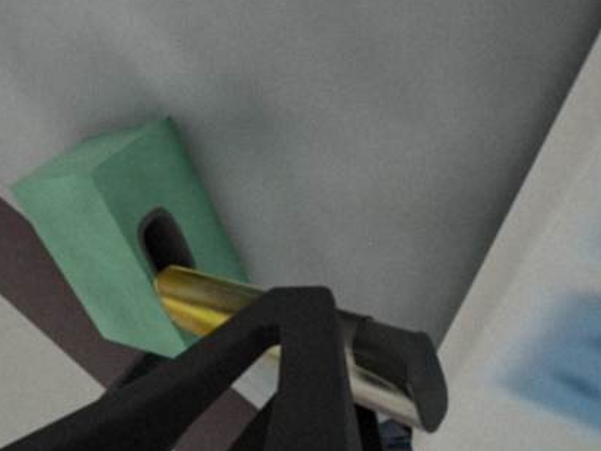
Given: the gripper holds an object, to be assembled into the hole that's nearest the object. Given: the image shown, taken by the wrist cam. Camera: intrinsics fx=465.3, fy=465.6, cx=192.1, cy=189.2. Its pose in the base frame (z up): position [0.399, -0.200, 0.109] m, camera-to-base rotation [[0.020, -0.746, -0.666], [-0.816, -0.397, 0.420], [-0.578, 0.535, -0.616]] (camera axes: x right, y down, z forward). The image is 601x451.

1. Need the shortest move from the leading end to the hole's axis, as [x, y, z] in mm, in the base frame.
[7.1, 4.5, -10.9]
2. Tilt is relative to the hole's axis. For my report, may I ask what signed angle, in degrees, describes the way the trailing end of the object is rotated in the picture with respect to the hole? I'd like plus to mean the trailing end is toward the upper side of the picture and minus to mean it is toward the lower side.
-6°
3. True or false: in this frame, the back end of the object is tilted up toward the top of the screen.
False
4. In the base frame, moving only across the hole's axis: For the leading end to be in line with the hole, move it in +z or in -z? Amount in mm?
10.9 mm -z
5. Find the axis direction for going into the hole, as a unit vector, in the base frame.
[-0.53, 0.85, 0.00]
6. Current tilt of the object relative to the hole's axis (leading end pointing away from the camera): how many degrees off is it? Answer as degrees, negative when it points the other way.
7
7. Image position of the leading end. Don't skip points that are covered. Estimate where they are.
[173, 295]
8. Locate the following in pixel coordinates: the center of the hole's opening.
[168, 252]
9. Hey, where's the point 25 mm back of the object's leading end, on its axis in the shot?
[224, 313]
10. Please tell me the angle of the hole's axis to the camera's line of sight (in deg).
42
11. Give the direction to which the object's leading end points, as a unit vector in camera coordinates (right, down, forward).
[-0.60, -0.01, 0.80]
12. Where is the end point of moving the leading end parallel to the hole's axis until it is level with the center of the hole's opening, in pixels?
[158, 293]
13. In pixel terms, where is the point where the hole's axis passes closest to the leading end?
[182, 252]
